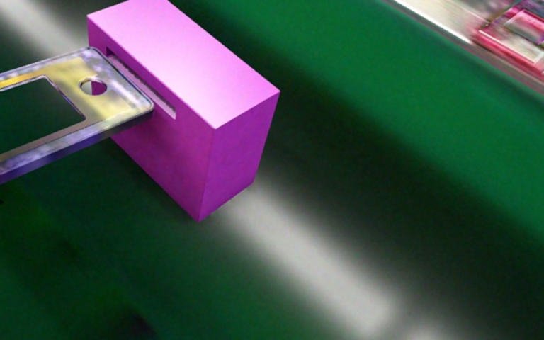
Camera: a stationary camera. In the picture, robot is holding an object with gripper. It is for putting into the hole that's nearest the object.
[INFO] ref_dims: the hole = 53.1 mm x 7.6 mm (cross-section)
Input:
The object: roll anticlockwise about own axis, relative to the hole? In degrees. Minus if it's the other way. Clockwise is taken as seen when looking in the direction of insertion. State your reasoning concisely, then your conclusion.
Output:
Across its leading end, its midline runs from (95, 50) to (156, 109)
Matched to the hole, that would run from (95, 50) to (156, 109)
So it's rolled about 0°
Answer: 0

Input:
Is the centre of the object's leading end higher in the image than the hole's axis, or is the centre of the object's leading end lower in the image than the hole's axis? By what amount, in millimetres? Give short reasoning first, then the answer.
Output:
Leading end at (125, 79), hole at (139, 82)
Gap along the axis ≈ 5.6 mm
Pushed straight in, it lands at (134, 74)
Its miss has a component of 8.9 px toward the top of the picture
Scale that way ≈ 2.14 px/mm
Offset = 8.9 / 2.14 = 4.2 mm
Answer: higher, 4.2 mm

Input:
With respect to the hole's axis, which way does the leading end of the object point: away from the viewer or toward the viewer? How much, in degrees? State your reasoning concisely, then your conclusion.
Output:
If it were straight, the object would be seen about 64° from end-on
It's seen about 62° from end-on
Its rear end leans 64 - 62 = 2° toward the viewer, so its leading end points away from the viewer
Answer: away, 2°
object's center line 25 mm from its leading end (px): (78, 96)
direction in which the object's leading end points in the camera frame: [0.68, -0.42, 0.60]
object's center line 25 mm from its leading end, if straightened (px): (79, 100)
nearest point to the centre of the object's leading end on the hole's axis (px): (130, 86)
